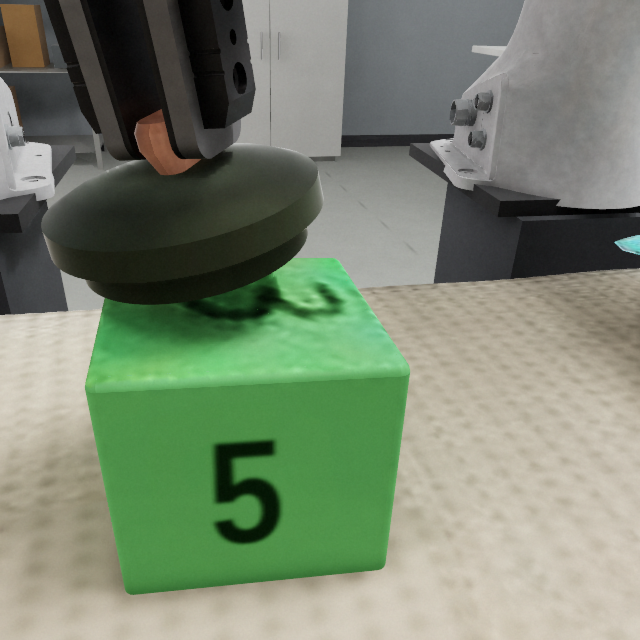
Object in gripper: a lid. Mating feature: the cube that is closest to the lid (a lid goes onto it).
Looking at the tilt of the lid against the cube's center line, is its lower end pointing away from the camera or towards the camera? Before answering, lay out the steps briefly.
If it were straight, the lid would be seen about 69° from end-on
It's seen about 67° from end-on
Its upper end leans 69 - 67 = 2° towards the camera, so its lower end points away from the camera
Answer: away
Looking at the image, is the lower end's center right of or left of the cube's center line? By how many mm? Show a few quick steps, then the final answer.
Lower end at (198, 245), cube at (239, 302)
Gap along the axis ≈ 12.2 mm
Pushed straight on, it lands at (201, 288)
Its miss has a component of 36.9 px left
Scale that way ≈ 3.93 px/mm
Offset = 36.9 / 3.93 = 9.4 mm
Answer: 9.4 mm left
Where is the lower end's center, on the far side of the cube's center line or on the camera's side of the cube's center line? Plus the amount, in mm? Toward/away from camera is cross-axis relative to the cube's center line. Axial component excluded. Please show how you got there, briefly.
Lower end at (198, 245), cube at (239, 302)
Gap along the axis ≈ 12.2 mm
Pushed straight on, it lands at (201, 288)
Its miss has a component of 15.9 px away from the camera
Scale that way ≈ 1.71 px/mm
Offset = 15.9 / 1.71 = 9.3 mm
Answer: 9.3 mm to the far side
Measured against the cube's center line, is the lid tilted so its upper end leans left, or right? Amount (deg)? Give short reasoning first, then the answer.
Lower end at (198, 245)
20 mm back along its center line: (177, 168)
If it were straight, that would be at (192, 165)
The difference has a component of 14.8 px left
At about 4.35 px/mm, that's 14.8 / 4.35 = 3.4 mm
Its upper end leans asin(3.4 / 20) = 10° that way, so its lower end points right
Answer: 10° left
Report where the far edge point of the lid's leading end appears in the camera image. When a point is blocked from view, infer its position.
(197, 206)
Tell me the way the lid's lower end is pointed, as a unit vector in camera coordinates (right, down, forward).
[0.13, 0.83, 0.54]
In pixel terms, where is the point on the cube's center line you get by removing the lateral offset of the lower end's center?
(237, 258)
